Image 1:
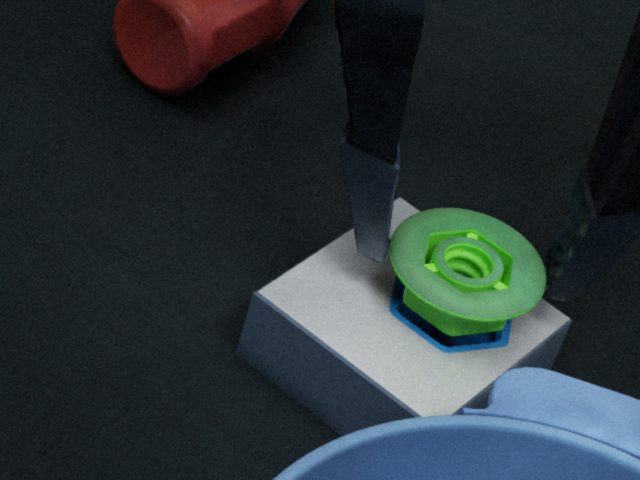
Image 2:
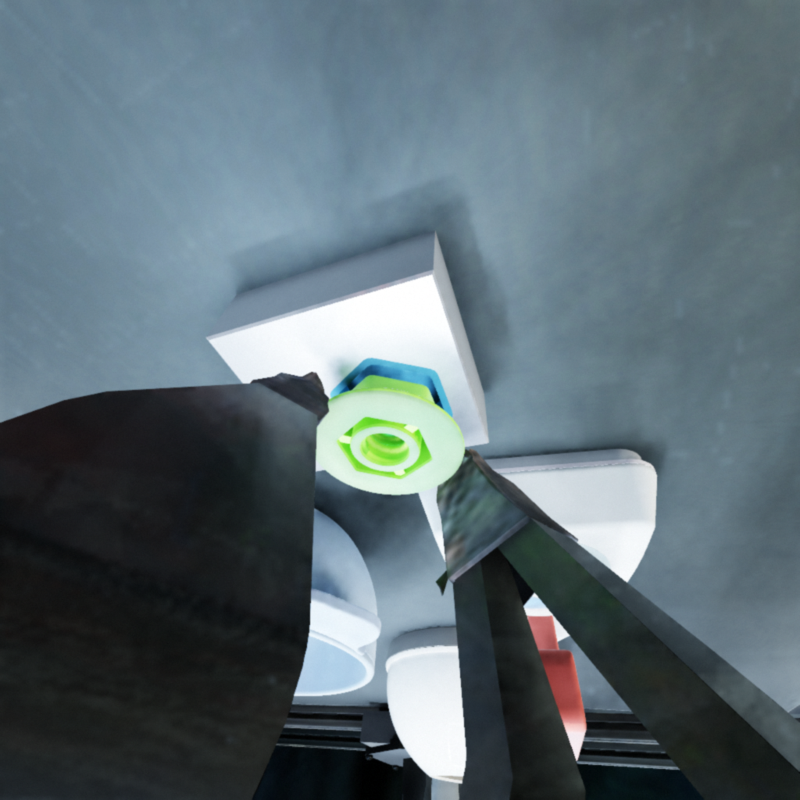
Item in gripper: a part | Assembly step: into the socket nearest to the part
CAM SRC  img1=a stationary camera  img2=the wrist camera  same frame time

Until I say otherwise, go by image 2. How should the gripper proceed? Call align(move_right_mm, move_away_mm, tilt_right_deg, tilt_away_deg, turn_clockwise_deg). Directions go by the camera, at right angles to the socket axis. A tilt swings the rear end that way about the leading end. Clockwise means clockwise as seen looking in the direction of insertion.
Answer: align(0.1, -0.3, 1, 0, 0)
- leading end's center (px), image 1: (455, 297)
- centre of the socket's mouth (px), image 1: (452, 305)
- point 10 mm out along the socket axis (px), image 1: (463, 275)
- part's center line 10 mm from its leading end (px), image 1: (466, 266)
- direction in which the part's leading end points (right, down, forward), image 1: [-0.21, 0.73, 0.65]
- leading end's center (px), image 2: (390, 414)
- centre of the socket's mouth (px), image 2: (391, 405)
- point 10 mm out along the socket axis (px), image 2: (387, 434)
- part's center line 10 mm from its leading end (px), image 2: (385, 444)
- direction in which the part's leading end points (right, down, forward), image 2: [0.10, -0.68, 0.73]
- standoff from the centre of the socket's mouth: 3 mm
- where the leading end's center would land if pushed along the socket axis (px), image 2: (391, 406)
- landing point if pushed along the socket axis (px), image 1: (452, 306)
